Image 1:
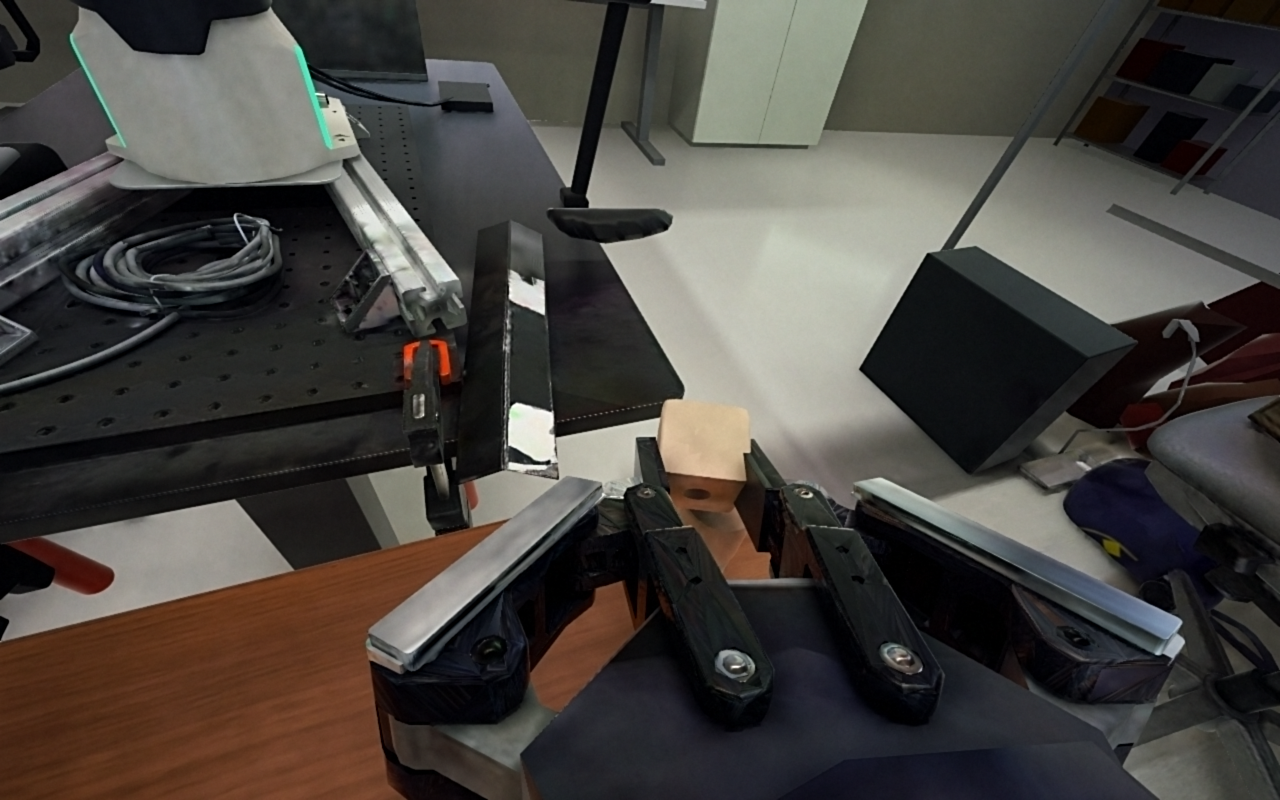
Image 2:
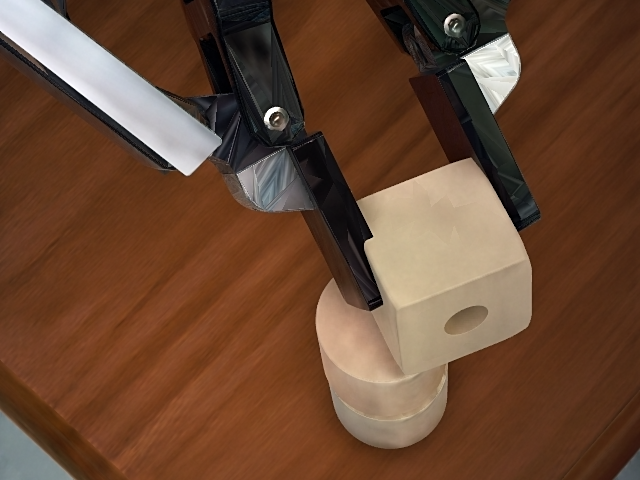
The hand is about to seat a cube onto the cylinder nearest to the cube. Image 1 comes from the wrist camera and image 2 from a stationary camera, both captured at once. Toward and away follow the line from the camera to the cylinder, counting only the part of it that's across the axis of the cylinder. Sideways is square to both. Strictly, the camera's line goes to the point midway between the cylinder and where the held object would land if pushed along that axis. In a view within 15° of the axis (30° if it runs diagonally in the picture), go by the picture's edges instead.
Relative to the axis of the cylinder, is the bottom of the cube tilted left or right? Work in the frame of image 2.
right
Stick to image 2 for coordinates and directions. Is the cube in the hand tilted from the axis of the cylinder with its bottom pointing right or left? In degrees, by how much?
3.7° right
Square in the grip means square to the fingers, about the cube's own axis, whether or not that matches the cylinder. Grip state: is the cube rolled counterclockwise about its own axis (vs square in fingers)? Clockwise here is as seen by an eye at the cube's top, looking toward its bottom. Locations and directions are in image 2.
no
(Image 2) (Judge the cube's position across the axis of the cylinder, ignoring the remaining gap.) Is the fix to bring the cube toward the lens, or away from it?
Toward the lens, 1.6 mm.
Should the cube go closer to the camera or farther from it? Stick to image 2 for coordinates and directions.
Closer
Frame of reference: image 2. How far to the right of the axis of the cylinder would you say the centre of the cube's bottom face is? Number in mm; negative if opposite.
+13.2
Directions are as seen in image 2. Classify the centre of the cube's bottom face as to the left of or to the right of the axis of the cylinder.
right
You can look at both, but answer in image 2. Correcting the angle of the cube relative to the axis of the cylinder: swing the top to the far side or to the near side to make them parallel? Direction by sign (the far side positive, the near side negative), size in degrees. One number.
-12.8
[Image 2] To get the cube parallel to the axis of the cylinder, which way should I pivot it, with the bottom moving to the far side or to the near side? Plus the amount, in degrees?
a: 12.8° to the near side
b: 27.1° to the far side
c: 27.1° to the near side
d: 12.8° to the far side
d
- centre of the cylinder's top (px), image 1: x=721, y=497
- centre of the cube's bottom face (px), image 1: x=692, y=474
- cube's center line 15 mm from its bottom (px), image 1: x=698, y=457
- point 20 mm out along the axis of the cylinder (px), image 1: x=734, y=465
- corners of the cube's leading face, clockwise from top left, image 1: x=656, y=437, x=731, y=446, x=730, y=514, x=649, y=504
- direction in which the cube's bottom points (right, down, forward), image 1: [-0.06, 0.53, 0.85]
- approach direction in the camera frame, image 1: [-0.12, 0.70, 0.70]
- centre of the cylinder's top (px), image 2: x=381, y=319
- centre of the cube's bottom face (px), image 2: x=442, y=304
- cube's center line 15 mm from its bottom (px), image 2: x=439, y=268
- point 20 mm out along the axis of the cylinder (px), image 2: x=380, y=291
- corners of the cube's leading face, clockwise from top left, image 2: x=354, y=279, x=478, y=230, x=532, y=329, x=404, y=381
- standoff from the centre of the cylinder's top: 6.5 mm
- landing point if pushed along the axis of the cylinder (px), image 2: x=441, y=313
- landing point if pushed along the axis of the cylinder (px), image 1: x=688, y=484
